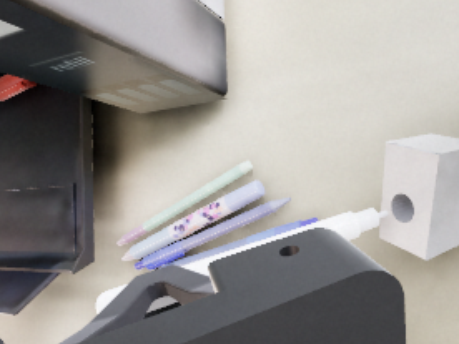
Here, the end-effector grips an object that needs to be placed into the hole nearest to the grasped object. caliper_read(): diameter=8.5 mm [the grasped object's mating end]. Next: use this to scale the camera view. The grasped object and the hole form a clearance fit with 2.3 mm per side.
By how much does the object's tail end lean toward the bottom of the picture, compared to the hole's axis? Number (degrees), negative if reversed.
0.7
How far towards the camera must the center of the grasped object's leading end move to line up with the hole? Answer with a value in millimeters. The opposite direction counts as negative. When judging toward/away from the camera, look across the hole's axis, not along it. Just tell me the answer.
7.4
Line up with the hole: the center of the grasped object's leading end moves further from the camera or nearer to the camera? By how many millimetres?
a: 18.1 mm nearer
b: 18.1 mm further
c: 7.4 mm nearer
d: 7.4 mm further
c
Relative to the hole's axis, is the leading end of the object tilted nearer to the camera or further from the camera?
nearer
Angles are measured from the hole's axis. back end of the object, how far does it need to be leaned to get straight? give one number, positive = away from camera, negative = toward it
-13.8°
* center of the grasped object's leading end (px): [387, 212]
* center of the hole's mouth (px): [402, 208]
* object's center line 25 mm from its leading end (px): [339, 229]
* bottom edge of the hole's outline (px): [407, 222]
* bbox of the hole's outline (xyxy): [391, 193, 414, 223]
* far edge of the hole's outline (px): [392, 211]
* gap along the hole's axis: 2.0 mm
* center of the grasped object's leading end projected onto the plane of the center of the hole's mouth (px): [390, 211]
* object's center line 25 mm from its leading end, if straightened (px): [345, 226]
